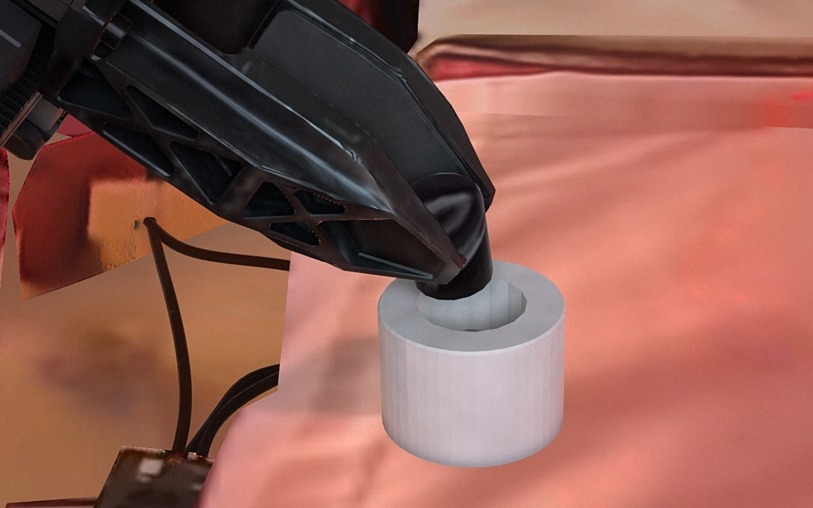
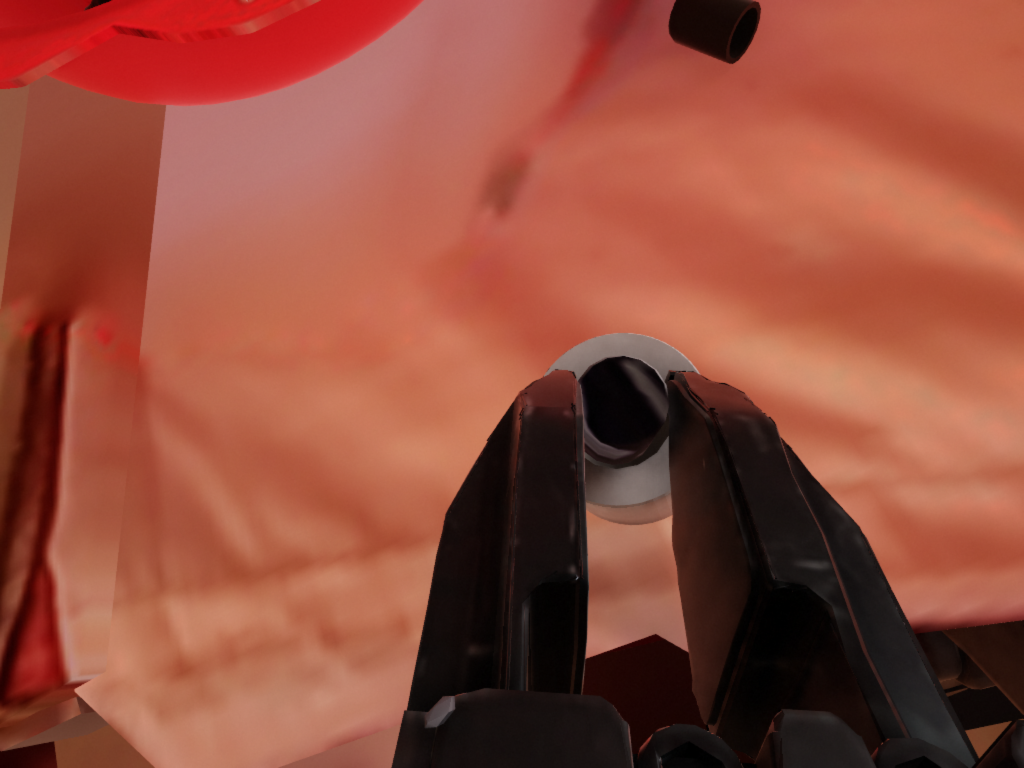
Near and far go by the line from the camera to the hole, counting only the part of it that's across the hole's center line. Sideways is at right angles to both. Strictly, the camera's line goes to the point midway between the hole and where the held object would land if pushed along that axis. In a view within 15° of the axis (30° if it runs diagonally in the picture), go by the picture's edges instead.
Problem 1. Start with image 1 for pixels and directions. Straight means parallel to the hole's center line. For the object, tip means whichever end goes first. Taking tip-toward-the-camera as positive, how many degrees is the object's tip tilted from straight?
-10 degrees
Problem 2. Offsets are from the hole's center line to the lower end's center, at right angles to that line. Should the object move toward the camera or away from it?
toward
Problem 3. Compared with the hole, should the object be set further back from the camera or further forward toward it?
Further forward
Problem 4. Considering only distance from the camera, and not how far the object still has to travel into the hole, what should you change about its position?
Move it closer to the camera
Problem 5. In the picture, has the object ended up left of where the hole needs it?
Yes
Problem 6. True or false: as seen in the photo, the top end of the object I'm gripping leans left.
True
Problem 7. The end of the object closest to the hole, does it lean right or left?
It leans right.
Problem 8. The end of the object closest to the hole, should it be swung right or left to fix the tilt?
It should be swung left.
